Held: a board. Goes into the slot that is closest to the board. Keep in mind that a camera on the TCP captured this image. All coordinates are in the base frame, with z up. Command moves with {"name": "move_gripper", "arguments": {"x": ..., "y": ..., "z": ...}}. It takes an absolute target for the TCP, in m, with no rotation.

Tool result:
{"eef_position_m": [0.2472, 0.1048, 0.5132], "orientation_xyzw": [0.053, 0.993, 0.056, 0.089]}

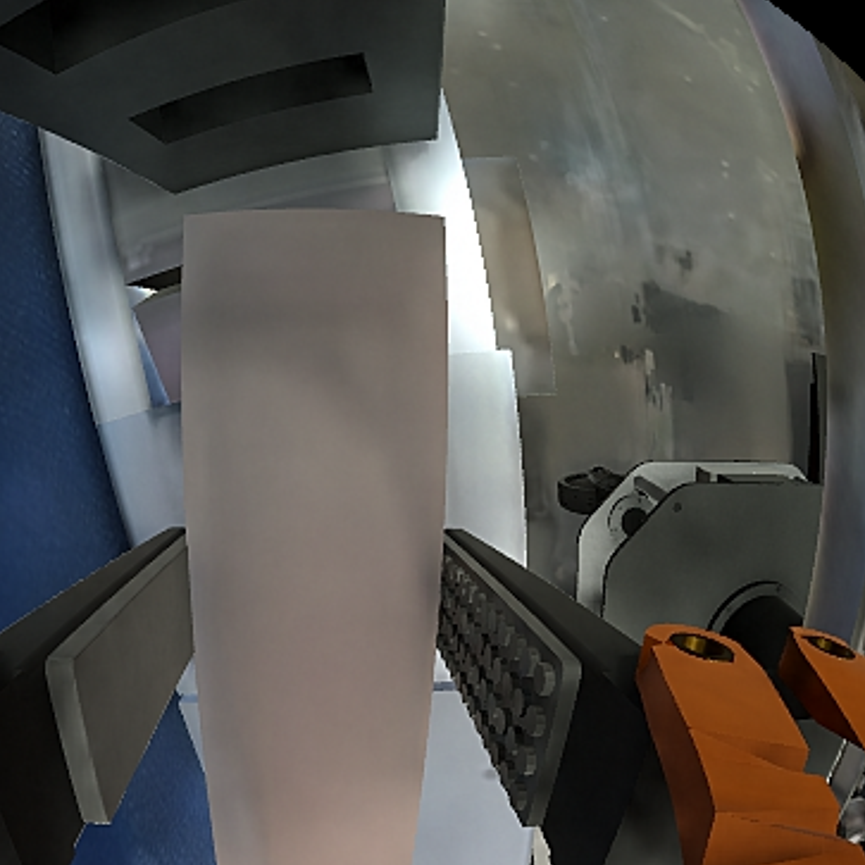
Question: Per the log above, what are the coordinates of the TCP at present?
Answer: [0.2472, 0.1048, 0.5132]
